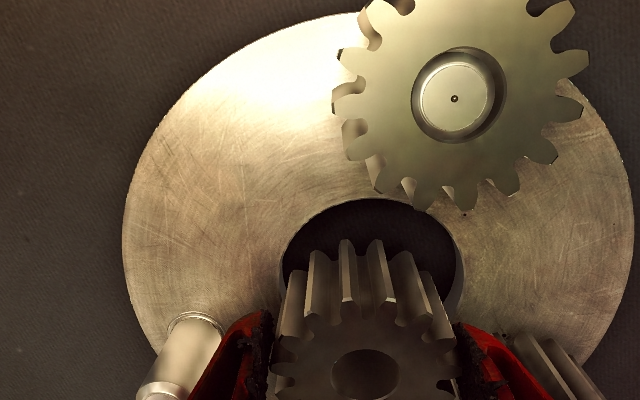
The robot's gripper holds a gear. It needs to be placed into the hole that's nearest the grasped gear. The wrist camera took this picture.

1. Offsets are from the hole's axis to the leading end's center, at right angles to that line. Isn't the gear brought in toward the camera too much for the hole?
No
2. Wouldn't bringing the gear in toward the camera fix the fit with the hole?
Yes
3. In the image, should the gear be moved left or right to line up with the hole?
Right
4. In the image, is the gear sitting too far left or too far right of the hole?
Left
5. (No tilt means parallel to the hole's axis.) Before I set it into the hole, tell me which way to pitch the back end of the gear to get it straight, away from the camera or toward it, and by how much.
Toward the camera by 2°
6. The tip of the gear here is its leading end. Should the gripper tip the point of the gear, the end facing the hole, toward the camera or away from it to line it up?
Away from it
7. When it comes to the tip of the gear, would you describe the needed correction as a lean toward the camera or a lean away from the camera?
Away
